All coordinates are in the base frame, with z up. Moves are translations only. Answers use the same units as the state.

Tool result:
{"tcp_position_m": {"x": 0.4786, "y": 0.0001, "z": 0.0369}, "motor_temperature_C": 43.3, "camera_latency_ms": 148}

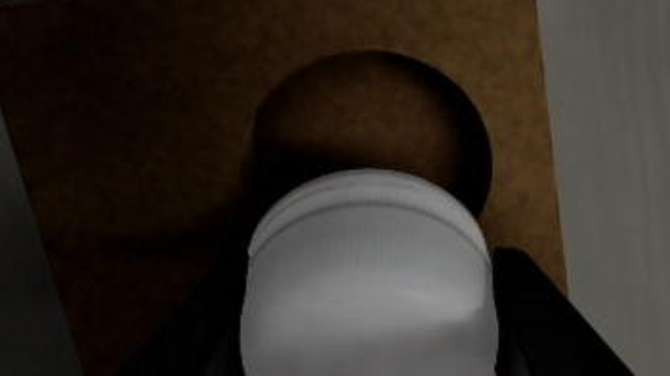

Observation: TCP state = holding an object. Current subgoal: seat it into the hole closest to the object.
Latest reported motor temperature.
43.3 C
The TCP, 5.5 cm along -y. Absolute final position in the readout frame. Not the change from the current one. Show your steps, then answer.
Now at {"x": 0.4786, "y": 0.0001, "z": 0.0369}
Move by {"x": 0.0000, "y": -0.0550, "z": 0.0000}
x: 0.4786 + 0.0000 = 0.4786
y: 0.0001 - 0.0550 = -0.0549
z: 0.0369 + 0.0000 = 0.0369
=> {"x": 0.4786, "y": -0.0549, "z": 0.0369}
